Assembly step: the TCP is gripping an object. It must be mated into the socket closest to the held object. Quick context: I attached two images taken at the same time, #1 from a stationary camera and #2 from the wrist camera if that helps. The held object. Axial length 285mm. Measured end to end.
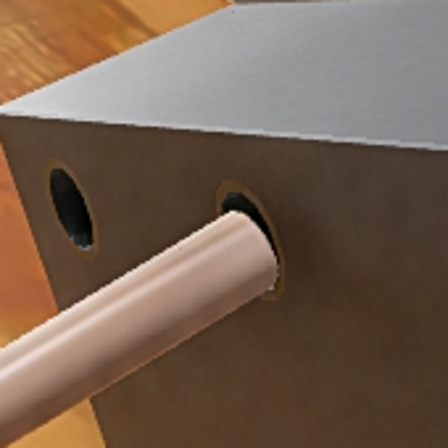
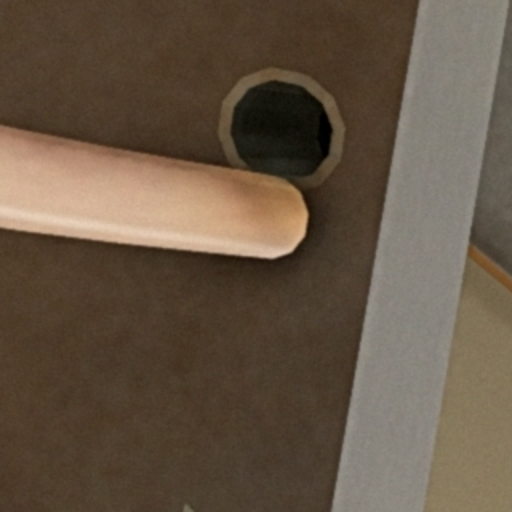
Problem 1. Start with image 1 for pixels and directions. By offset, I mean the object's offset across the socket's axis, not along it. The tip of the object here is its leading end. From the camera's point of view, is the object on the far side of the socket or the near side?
The near side

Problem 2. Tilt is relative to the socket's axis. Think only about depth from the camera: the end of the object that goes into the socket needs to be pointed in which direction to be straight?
Away from the camera

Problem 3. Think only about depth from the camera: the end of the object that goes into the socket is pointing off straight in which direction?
Toward the camera

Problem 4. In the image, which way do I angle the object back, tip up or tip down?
Tip down

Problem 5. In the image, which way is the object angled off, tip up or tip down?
Tip up
